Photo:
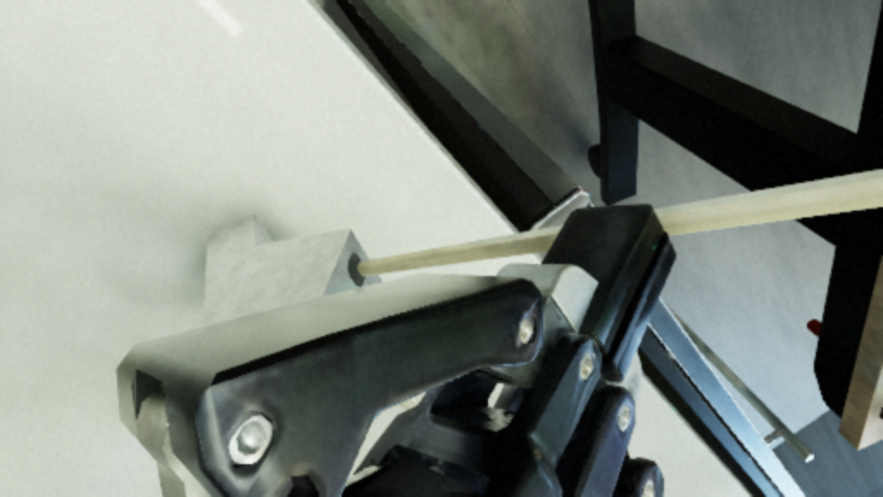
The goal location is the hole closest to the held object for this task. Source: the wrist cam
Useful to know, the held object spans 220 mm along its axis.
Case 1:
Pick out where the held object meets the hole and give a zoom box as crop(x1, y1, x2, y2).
crop(270, 200, 450, 380)
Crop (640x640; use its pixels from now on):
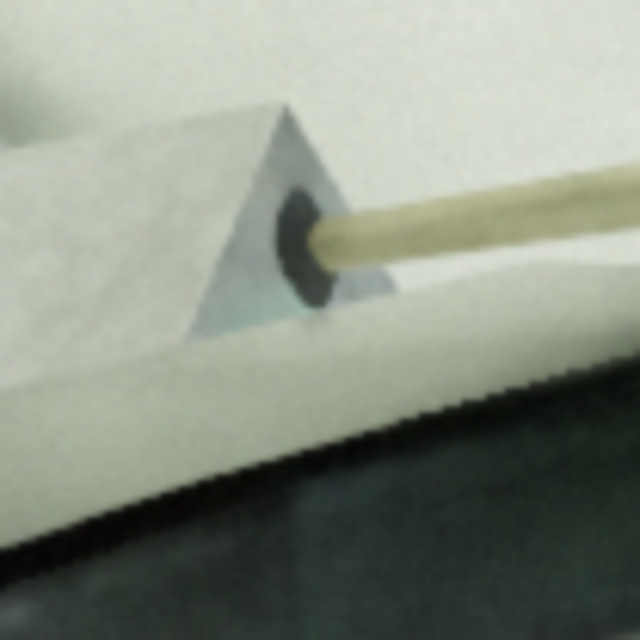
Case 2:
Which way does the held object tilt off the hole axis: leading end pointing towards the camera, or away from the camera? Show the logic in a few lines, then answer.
If it were straight, the held object would be seen about 61° from end-on
It's seen about 43° from end-on
Its back end leans 61 - 43 = 18° towards the camera, so its leading end points away from the camera
=> away
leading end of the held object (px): (328, 245)
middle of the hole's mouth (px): (307, 248)
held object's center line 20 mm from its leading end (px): (483, 221)
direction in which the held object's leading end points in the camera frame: [-0.76, 0.13, 0.63]
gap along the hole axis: 2.4 mm
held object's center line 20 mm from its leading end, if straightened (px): (521, 216)
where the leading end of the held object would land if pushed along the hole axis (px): (306, 248)
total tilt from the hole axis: 18°
